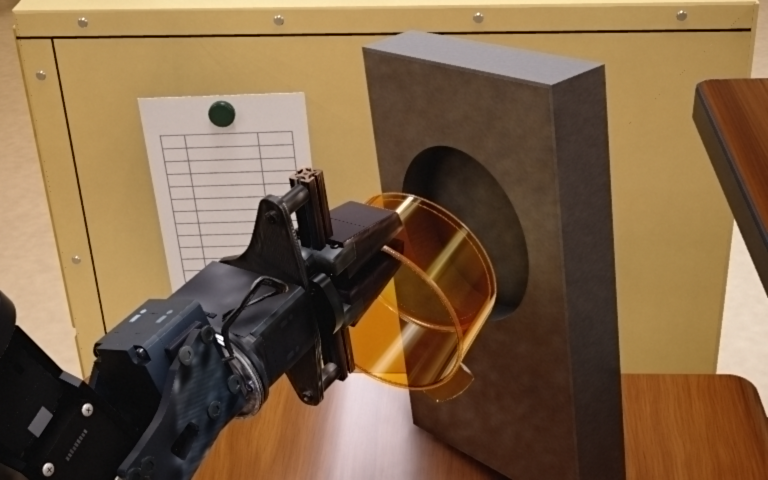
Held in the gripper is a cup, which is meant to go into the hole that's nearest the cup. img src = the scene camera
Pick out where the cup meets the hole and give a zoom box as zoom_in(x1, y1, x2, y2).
zoom_in(240, 80, 570, 410)
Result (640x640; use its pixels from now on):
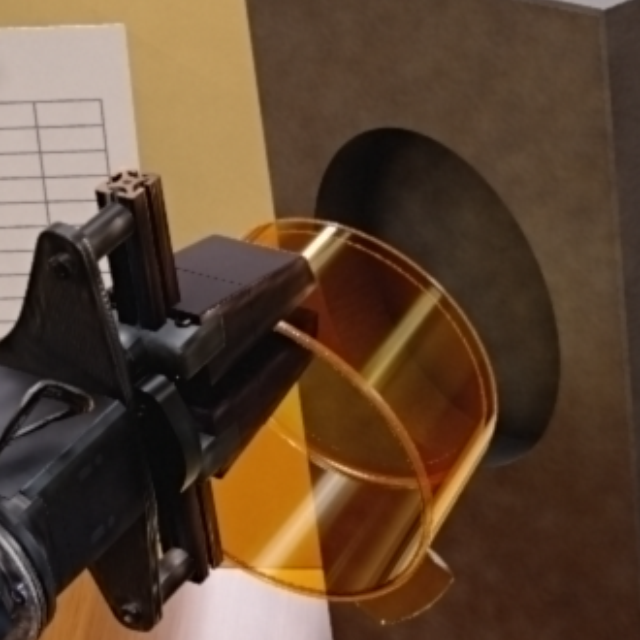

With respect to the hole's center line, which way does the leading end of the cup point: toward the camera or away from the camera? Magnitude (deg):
10° away

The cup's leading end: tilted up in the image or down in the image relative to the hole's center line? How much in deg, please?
19° up

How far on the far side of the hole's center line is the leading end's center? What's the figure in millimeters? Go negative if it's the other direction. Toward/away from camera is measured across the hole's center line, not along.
8.9
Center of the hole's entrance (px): (430, 300)
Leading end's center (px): (351, 353)
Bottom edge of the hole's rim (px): (507, 463)
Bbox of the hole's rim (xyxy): [313, 128, 559, 467]
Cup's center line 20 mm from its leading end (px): (309, 404)
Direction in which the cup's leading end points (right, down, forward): [0.51, -0.57, 0.64]
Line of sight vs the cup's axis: 50°
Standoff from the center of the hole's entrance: 21.2 mm
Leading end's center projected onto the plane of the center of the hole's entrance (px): (417, 322)
